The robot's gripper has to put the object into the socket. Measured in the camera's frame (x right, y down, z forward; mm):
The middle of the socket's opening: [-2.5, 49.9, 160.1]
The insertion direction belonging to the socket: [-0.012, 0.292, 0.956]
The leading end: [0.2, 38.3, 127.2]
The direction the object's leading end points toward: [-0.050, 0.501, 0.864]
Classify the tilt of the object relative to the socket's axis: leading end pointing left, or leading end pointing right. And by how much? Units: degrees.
2.2° left

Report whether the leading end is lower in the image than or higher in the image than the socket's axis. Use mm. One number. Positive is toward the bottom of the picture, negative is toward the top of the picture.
-2

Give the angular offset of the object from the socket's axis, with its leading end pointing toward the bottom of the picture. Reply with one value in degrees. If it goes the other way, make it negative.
13.1

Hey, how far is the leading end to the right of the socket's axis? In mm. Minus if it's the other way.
2
